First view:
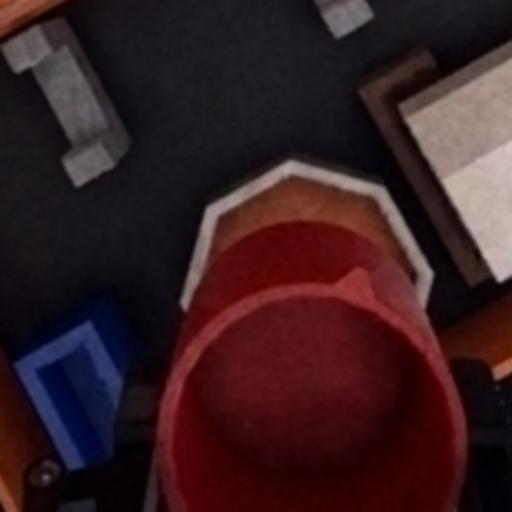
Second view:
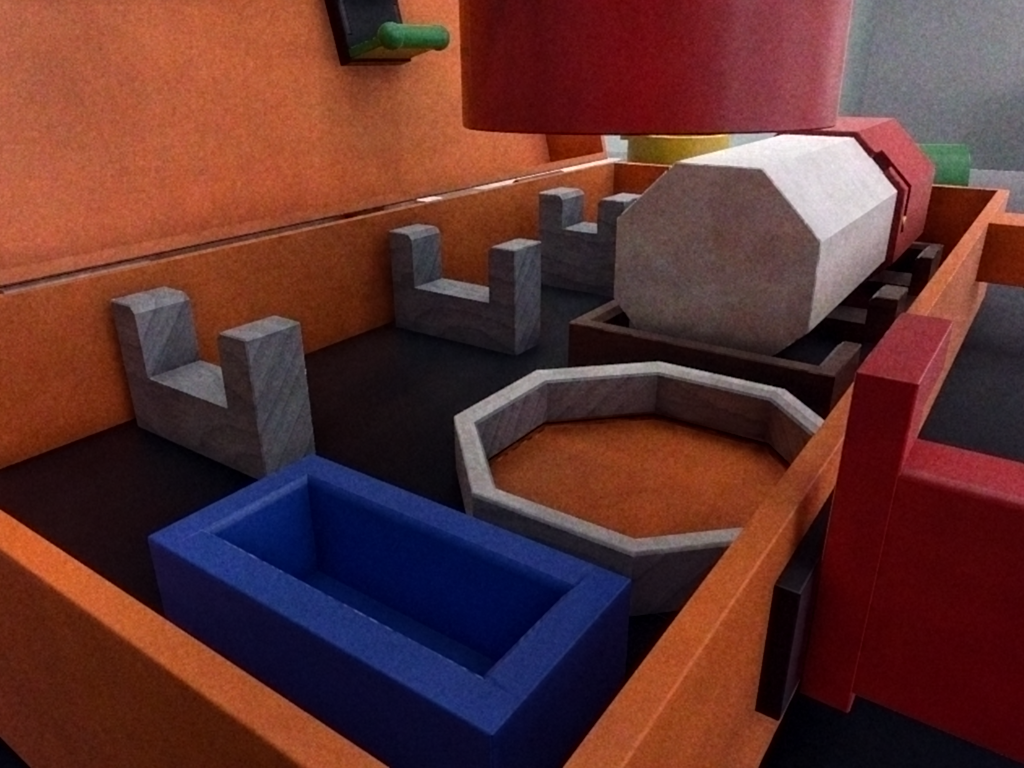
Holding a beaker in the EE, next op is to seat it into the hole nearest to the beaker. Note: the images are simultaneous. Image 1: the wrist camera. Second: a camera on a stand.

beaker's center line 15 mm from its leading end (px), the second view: (647, 20)
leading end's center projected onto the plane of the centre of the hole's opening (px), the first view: (302, 267)
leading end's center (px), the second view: (642, 126)
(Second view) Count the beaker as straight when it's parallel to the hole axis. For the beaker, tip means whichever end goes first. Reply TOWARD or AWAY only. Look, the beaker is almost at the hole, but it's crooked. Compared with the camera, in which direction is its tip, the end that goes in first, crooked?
TOWARD
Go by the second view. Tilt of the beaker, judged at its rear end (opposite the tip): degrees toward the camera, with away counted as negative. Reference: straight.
-2°
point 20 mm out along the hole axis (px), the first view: (307, 319)
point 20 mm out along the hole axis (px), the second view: (657, 325)
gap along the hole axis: 50.8 mm
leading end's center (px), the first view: (305, 347)
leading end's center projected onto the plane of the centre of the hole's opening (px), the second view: (626, 421)
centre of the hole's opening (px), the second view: (650, 433)
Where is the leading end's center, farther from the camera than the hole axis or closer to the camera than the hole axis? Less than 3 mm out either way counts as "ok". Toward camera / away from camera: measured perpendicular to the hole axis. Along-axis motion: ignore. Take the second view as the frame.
farther
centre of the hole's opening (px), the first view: (306, 289)
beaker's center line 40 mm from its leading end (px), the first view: (310, 438)
